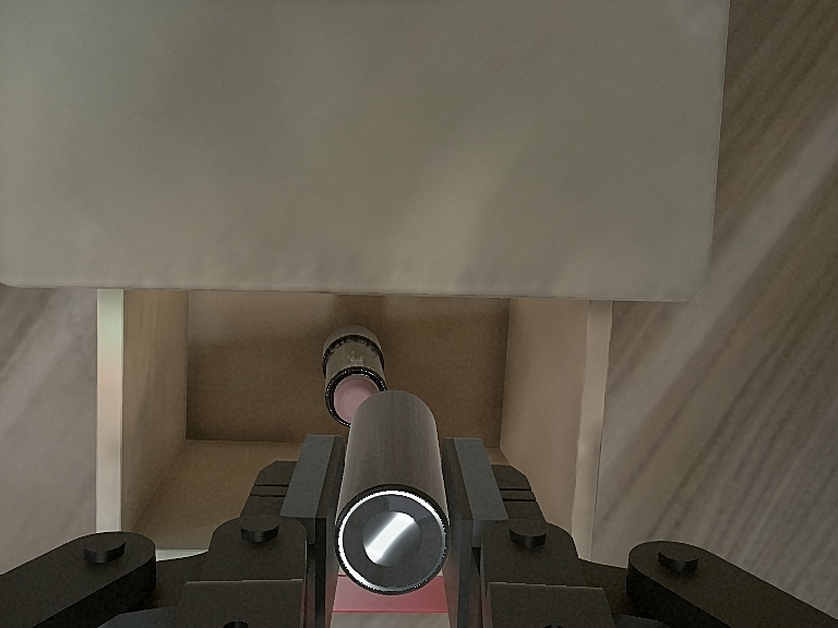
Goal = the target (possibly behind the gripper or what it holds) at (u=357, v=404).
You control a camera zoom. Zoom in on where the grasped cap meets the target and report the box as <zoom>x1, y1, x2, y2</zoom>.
<zoom>310, 350, 460, 500</zoom>
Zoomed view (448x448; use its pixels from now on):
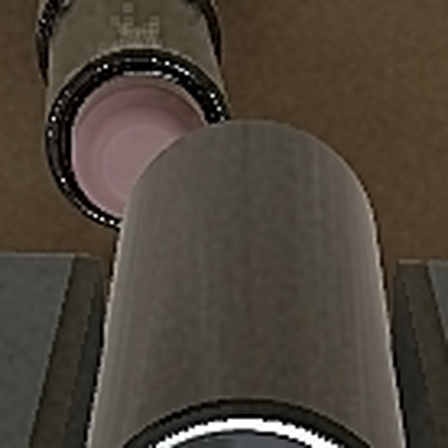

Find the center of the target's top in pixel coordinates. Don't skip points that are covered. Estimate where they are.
(142, 161)

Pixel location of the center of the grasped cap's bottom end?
(247, 242)

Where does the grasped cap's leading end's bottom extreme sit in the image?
(248, 365)

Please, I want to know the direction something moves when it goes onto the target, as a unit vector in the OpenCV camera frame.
[-0.09, -0.13, 0.99]

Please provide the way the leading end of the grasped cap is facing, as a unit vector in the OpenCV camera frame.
[-0.03, -0.17, 0.99]

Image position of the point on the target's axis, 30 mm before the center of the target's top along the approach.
(151, 259)

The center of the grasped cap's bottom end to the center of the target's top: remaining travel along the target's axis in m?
Hard to tell when looking along the axis: roughly 0.021 to 0.044 m. A side view would help.

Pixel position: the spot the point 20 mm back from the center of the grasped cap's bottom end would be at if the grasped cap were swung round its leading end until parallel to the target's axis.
(266, 323)

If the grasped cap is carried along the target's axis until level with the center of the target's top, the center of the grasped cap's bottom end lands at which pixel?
(229, 164)

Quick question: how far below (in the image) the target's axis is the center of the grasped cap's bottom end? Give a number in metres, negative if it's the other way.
0.000

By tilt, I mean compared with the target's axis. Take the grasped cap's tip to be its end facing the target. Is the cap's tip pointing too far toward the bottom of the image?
No

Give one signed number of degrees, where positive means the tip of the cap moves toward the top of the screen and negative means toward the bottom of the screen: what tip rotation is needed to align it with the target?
-2

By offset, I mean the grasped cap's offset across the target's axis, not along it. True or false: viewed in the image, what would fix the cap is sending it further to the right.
False

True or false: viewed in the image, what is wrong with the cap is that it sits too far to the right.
True

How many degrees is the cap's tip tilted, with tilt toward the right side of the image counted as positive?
4°

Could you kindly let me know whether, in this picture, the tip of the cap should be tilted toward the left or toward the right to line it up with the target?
The tip should be tilted toward the left.
